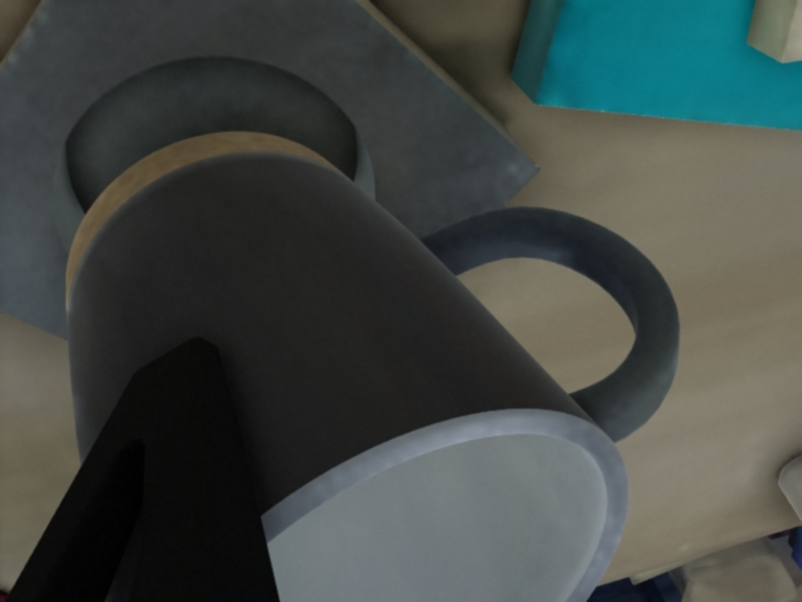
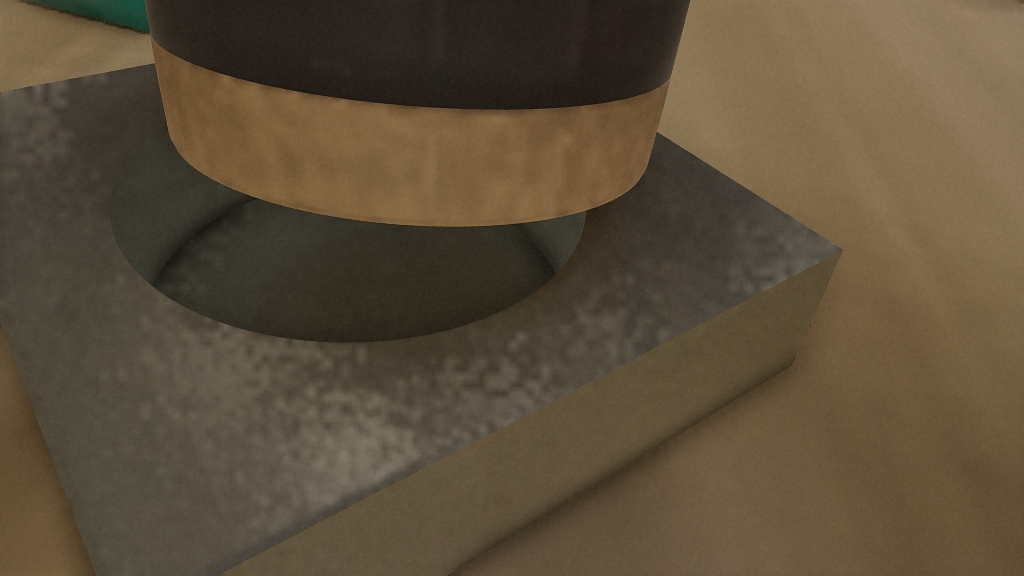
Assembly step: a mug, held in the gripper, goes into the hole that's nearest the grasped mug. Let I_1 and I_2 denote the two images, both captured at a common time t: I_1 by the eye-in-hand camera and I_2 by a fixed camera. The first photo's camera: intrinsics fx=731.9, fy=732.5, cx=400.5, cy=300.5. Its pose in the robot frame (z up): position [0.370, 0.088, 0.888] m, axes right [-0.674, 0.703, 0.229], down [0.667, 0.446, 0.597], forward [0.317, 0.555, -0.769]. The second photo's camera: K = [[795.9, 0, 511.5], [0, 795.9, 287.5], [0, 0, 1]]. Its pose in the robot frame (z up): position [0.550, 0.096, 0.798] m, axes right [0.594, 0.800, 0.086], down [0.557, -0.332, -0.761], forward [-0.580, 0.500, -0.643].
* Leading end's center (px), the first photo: (227, 272)
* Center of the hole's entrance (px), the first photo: (222, 212)
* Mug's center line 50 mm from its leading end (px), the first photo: (289, 400)
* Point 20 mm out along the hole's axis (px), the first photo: (226, 255)
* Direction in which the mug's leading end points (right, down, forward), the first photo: [-0.42, -0.54, 0.73]
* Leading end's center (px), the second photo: (416, 133)
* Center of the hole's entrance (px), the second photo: (358, 181)
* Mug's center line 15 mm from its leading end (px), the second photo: (420, 37)
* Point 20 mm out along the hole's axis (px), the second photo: (353, 72)
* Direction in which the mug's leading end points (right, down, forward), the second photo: [-0.09, 0.88, 0.47]
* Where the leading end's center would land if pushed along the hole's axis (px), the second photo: (416, 194)
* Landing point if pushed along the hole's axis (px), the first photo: (225, 246)

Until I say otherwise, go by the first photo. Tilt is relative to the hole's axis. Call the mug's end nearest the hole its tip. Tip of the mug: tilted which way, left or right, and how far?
11° to the left

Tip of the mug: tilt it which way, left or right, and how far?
11° to the right

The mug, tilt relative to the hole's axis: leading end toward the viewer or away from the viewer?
Away

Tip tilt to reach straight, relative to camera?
2° toward the camera.

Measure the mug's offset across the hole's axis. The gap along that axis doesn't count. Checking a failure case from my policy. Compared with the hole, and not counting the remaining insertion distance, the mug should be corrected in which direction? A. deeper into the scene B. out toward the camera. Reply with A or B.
B

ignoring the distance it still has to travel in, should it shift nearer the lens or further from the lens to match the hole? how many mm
nearer the lens, 10 mm

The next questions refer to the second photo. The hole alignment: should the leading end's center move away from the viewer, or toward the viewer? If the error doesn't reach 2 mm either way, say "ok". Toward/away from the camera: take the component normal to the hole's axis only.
Away
